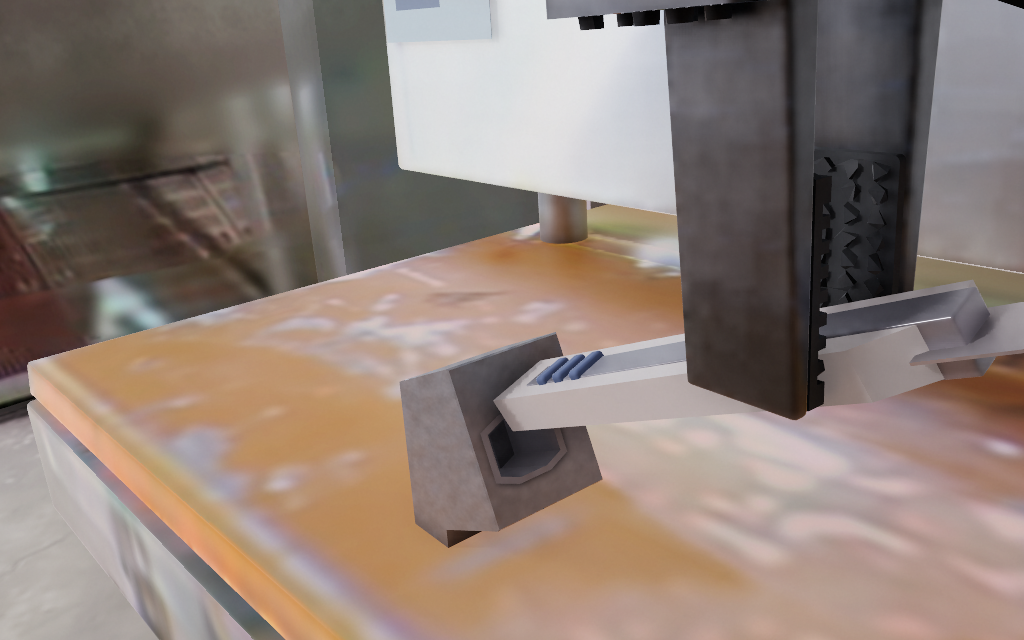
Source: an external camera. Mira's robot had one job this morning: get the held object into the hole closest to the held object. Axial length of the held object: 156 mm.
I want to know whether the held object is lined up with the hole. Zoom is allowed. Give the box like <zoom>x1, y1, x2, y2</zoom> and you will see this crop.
<zoom>420, 270, 710, 560</zoom>
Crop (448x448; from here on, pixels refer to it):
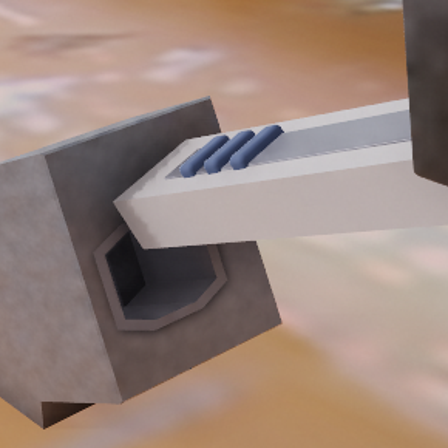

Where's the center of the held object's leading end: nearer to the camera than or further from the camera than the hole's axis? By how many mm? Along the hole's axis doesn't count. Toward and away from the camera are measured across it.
2.1 mm further

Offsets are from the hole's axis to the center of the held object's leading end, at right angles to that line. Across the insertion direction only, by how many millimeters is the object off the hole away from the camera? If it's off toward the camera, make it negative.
+2.1 mm

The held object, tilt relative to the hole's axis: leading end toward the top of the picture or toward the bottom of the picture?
Up

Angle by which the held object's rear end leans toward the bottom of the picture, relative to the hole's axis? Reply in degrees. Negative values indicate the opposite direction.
1.5

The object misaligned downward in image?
No

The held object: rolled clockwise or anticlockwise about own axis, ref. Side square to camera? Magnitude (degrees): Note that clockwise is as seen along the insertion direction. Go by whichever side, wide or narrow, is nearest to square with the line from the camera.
28.5° anticlockwise

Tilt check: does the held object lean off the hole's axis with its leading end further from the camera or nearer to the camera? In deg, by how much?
2.5° further

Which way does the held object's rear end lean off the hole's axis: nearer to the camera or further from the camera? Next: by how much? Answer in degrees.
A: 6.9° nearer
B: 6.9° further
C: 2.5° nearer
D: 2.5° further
C
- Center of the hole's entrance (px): [162, 266]
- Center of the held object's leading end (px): [164, 193]
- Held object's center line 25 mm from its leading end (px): [249, 181]
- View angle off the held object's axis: 32.9°
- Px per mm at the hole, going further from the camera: 4.7
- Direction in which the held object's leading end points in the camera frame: [-0.52, 0.15, 0.84]
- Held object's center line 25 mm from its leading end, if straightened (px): [253, 176]
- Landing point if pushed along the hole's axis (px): [161, 194]
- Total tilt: 2.9°
